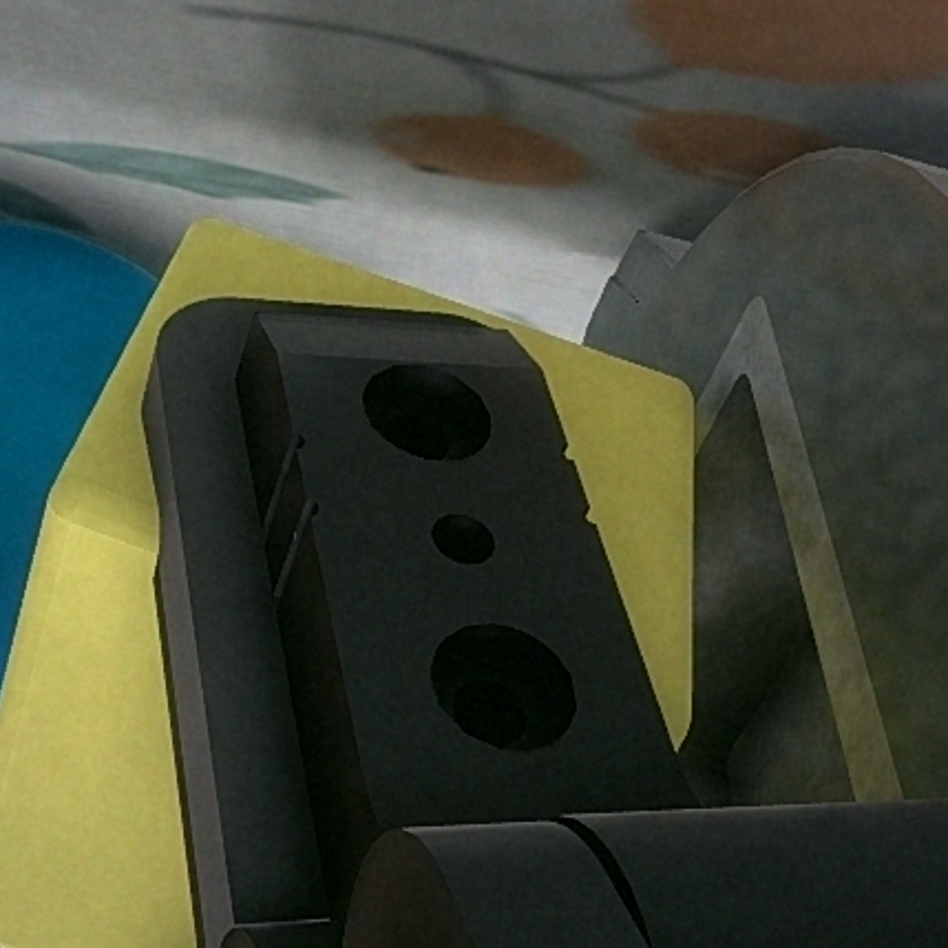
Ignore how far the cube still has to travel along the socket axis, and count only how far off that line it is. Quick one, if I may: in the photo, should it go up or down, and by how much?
Down, 2 mm
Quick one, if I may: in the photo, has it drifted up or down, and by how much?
Up, 2 mm
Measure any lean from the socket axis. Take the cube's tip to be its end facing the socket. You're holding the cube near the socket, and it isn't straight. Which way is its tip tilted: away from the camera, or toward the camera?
toward
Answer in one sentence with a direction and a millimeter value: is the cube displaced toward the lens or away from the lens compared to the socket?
It is displaced 4 mm away from the lens.
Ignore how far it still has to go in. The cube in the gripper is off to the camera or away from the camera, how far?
Away from the camera, 4 mm.
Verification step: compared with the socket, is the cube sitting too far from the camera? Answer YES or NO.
YES
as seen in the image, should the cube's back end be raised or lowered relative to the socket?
it should be lowered.
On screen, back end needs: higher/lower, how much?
Lower, 8°
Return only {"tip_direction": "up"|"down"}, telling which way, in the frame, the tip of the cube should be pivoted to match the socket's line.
{"tip_direction": "up"}
